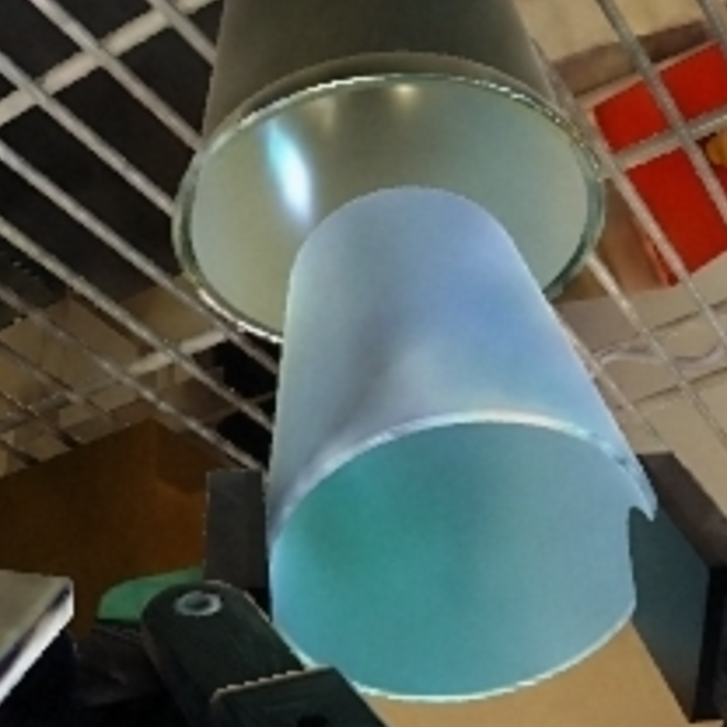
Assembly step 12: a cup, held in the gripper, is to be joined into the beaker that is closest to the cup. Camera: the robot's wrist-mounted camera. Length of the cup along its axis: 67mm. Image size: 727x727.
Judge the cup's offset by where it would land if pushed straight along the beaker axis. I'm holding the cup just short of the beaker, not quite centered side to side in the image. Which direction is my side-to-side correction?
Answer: Leftward.

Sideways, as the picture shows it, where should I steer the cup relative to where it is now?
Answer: Further left

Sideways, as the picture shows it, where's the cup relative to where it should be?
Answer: Too far right

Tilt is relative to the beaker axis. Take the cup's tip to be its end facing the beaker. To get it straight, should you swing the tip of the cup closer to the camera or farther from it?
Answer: closer

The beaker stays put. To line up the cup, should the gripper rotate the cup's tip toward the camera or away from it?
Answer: Rotate the tip 20° toward the camera.

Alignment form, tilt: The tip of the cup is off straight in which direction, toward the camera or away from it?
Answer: The tip is off straight by 20° away from the camera.

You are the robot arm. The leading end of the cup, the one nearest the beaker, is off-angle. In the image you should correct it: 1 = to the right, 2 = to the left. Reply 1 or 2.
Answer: 1

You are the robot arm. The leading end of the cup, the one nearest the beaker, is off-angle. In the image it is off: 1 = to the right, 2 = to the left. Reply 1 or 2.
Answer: 2

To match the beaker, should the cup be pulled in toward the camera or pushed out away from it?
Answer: Pulled in

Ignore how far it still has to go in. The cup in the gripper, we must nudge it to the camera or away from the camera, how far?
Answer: To the camera, 4.6 mm.

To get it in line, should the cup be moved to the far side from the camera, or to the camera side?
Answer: To the camera side, 4.6 mm.
